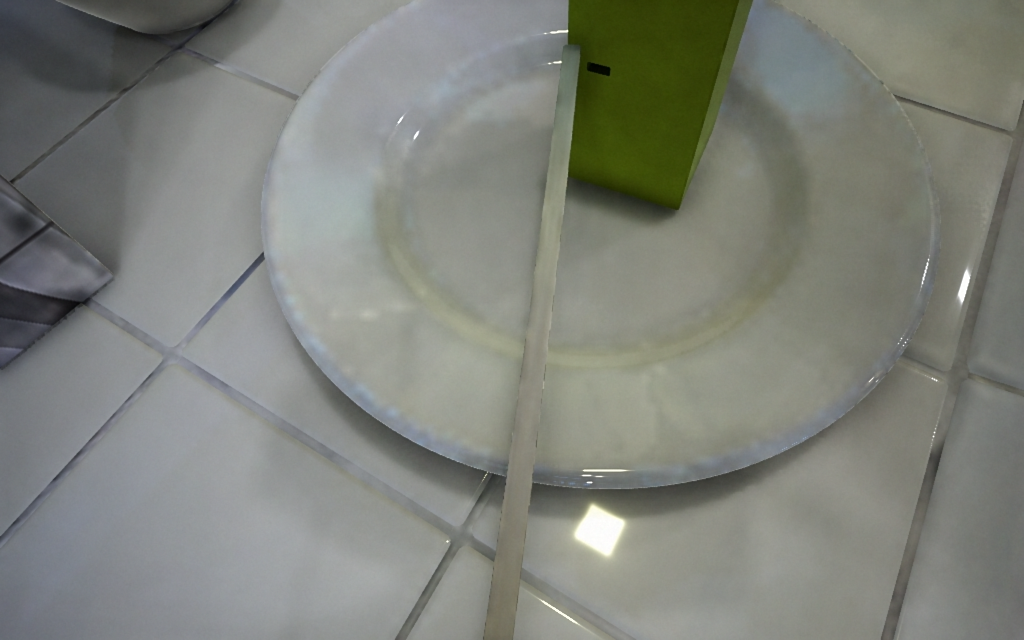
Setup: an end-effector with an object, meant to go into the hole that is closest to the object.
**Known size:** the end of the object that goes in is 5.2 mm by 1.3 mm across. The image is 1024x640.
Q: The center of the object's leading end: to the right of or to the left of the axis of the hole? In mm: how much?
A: 9.3 mm left

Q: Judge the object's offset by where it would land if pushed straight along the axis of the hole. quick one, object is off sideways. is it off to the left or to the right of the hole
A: to the left

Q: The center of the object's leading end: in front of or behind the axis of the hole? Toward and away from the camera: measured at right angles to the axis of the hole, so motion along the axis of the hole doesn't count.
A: in front

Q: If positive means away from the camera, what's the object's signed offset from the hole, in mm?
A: -2.4 mm

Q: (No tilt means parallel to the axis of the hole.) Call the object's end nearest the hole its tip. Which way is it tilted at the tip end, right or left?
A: left

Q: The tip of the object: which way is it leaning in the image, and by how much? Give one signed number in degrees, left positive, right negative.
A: 17°
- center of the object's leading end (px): [572, 46]
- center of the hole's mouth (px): [598, 69]
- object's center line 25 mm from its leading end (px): [563, 113]
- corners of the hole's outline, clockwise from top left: [587, 61], [610, 67], [609, 76], [586, 70]
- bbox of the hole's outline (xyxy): [586, 61, 610, 76]
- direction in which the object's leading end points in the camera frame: [0.13, -0.89, 0.44]
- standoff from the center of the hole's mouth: 1.3 mm
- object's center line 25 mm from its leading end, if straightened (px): [534, 107]
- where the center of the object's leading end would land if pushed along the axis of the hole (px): [574, 43]
